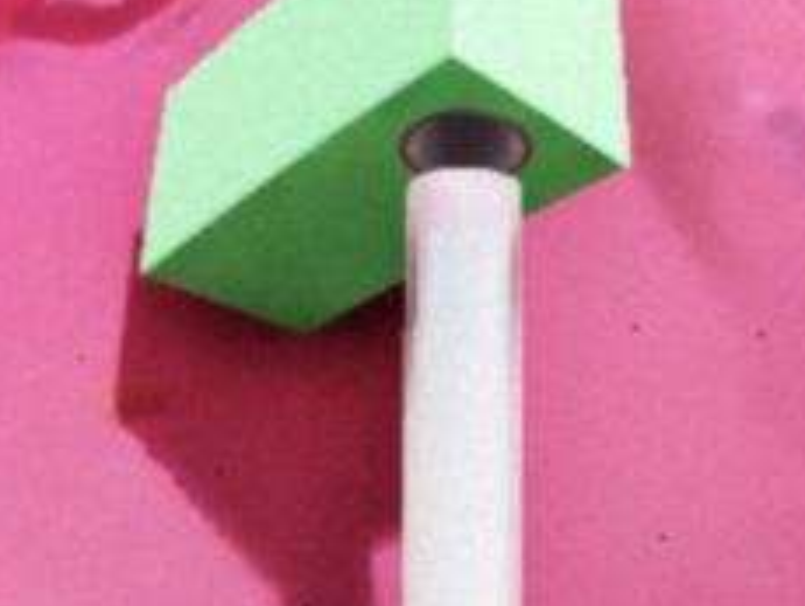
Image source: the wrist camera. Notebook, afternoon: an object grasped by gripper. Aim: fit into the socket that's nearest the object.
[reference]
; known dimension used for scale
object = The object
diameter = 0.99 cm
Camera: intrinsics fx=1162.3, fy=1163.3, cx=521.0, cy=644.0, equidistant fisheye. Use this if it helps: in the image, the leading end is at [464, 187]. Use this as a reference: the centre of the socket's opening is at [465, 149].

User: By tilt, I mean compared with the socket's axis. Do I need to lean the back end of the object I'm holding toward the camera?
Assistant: Yes.
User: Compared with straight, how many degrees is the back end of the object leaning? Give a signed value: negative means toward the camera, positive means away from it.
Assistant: +14°
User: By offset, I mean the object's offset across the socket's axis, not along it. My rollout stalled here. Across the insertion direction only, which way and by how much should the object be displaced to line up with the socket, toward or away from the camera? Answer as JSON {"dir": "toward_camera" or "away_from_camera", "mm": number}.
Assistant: {"dir": "away_from_camera", "mm": 2}
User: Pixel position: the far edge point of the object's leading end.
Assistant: [463, 205]
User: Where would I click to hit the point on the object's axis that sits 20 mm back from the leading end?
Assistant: [462, 405]
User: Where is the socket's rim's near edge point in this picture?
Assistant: [465, 114]
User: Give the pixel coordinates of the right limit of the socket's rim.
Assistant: [523, 149]
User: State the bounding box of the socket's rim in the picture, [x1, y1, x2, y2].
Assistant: [408, 115, 522, 180]
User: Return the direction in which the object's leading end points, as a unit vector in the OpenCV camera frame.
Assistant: [0.00, -1.00, -0.04]
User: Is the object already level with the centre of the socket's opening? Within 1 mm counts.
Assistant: No
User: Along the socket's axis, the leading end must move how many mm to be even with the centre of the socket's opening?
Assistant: 6 mm
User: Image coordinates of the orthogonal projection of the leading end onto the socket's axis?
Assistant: [464, 198]
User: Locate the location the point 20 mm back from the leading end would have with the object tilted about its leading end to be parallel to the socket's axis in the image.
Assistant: [462, 388]
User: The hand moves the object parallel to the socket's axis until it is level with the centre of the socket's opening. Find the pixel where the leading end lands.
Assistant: [464, 138]
